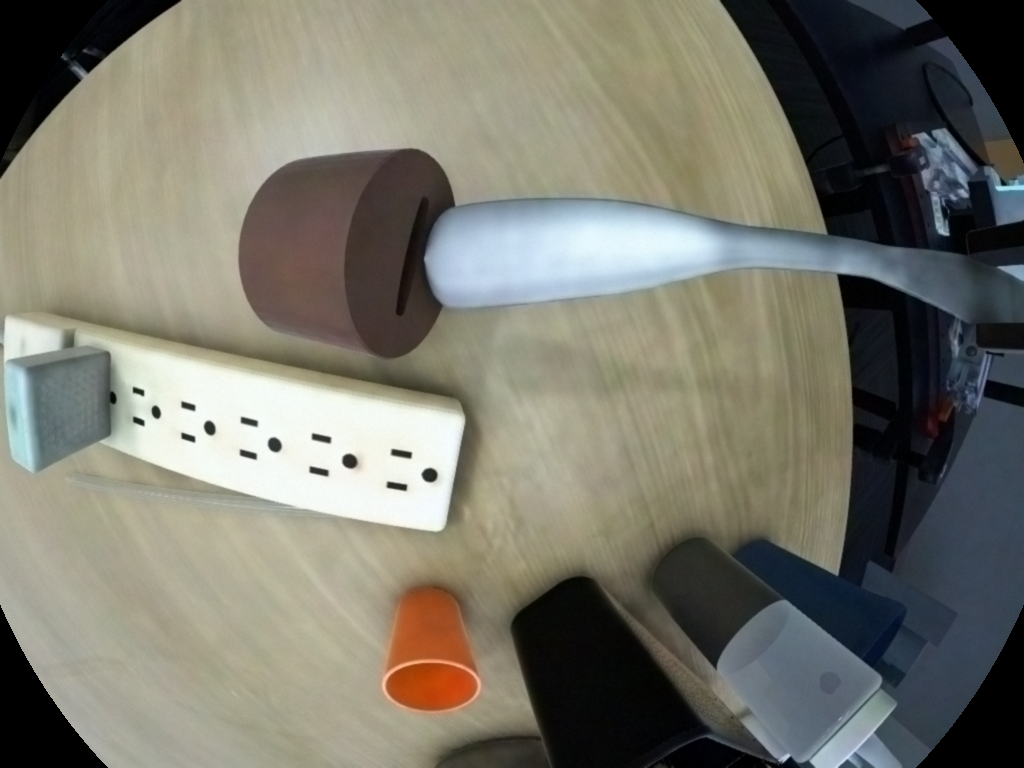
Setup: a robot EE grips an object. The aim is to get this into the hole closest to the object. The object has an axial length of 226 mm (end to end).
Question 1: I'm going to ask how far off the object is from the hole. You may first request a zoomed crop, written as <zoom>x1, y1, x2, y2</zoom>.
<zoom>350, 90, 950, 690</zoom>
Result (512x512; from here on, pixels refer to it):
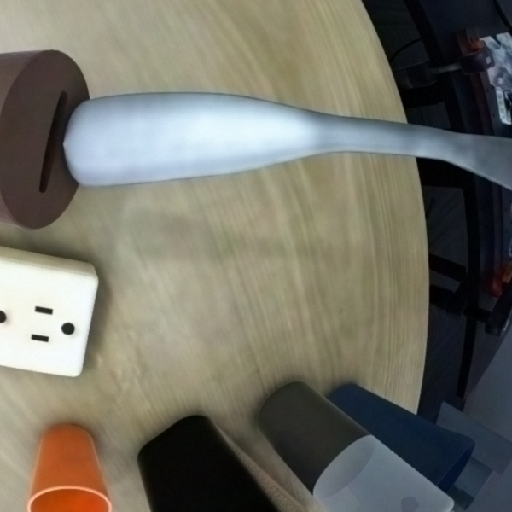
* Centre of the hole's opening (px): [53, 141]
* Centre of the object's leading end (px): [64, 144]
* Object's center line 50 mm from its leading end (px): [274, 136]
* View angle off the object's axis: 66.4°
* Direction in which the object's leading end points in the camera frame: [-0.98, -0.01, 0.20]
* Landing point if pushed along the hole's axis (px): [57, 143]
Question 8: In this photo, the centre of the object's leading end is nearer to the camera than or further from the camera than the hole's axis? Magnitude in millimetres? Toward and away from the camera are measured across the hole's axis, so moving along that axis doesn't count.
Further, 2 mm
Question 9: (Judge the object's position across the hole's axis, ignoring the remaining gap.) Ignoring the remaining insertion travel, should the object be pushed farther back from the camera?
No.
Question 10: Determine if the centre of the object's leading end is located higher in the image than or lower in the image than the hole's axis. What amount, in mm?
0 mm
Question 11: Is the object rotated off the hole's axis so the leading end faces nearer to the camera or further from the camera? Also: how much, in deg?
Nearer, 4.2°
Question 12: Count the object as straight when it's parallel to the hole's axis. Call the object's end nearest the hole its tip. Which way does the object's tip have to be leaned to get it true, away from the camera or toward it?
Away
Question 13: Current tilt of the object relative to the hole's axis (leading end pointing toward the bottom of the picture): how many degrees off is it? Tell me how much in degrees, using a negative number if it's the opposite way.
11.9
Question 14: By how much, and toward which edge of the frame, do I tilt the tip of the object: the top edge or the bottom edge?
11.9° toward the top edge
